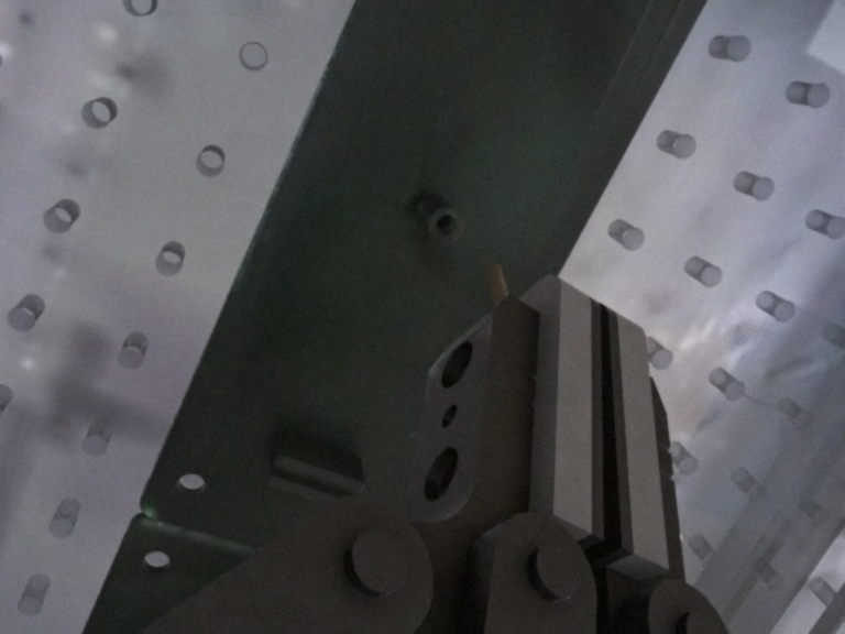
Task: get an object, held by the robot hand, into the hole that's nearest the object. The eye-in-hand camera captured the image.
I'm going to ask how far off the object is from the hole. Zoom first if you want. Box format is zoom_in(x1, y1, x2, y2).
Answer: zoom_in(400, 160, 550, 310)
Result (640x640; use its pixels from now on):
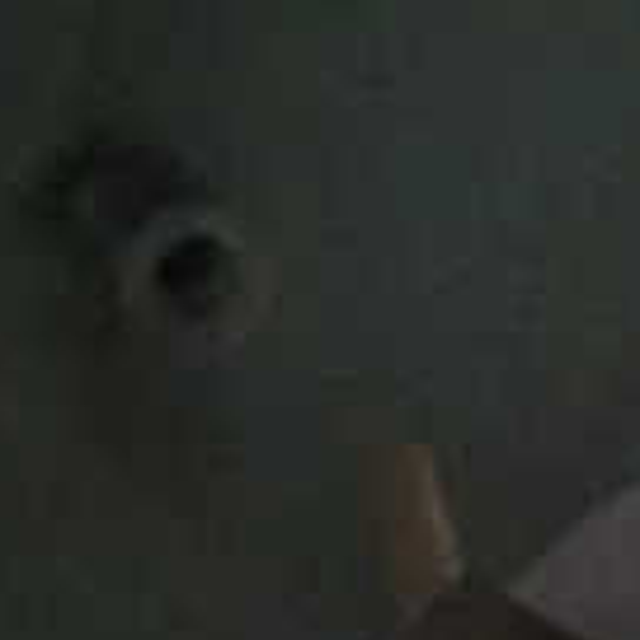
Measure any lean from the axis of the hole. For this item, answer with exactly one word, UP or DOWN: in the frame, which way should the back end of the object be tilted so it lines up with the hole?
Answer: UP
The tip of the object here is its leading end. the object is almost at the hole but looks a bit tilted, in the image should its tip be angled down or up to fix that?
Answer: its tip should be angled down.
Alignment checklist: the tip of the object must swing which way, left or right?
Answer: left
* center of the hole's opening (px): (198, 278)
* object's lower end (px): (398, 463)
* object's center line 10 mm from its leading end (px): (430, 584)
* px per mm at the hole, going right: 19.6
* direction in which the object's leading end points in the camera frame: [-0.05, -0.52, 0.85]
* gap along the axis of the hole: 34.4 mm
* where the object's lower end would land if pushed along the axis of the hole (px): (228, 266)
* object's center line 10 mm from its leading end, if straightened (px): (462, 538)
